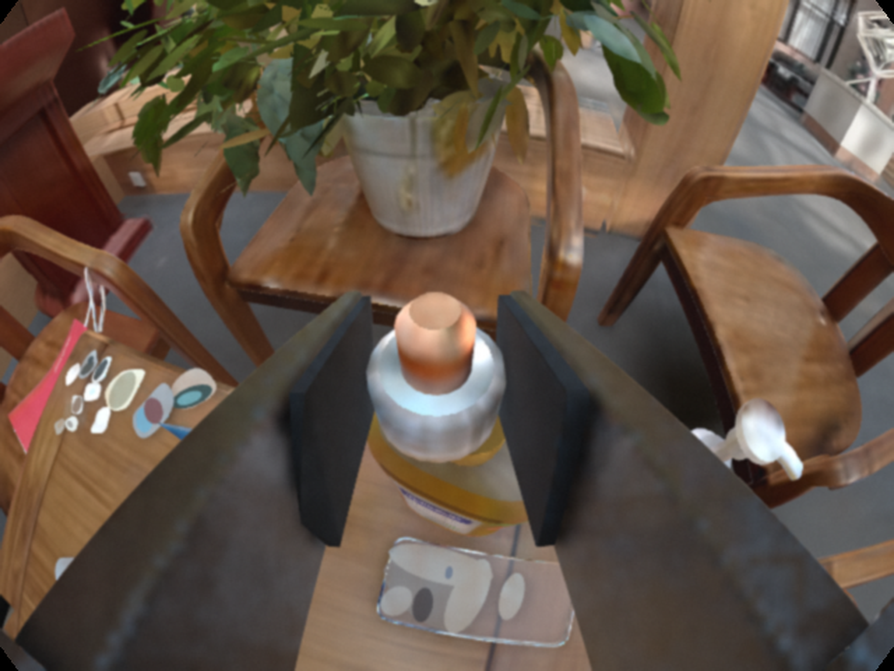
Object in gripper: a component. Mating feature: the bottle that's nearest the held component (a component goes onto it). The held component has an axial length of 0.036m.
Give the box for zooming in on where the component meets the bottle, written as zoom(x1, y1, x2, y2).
zoom(290, 240, 590, 540)
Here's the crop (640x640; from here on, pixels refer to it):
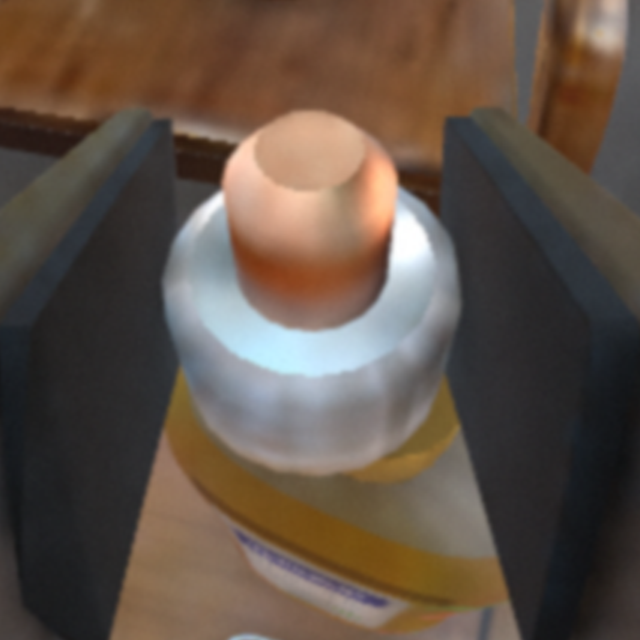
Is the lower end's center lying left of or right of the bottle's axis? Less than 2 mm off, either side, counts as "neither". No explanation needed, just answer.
Left
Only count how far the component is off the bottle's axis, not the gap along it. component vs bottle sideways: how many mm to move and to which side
9.5 mm, right
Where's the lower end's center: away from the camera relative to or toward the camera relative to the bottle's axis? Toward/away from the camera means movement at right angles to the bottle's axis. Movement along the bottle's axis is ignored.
Toward
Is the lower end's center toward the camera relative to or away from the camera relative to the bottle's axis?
Toward
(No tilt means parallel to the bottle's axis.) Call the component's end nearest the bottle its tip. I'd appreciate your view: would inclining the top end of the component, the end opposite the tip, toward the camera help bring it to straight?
Yes
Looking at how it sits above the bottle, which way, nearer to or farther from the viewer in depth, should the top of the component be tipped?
Toward the viewer
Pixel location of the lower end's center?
[314, 354]
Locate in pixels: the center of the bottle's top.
[387, 371]
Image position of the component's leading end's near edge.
[299, 475]
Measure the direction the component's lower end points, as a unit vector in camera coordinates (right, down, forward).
[-0.01, 0.63, 0.78]
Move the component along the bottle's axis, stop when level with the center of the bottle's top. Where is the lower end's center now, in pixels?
[315, 393]
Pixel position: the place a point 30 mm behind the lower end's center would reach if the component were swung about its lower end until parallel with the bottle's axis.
[310, 227]
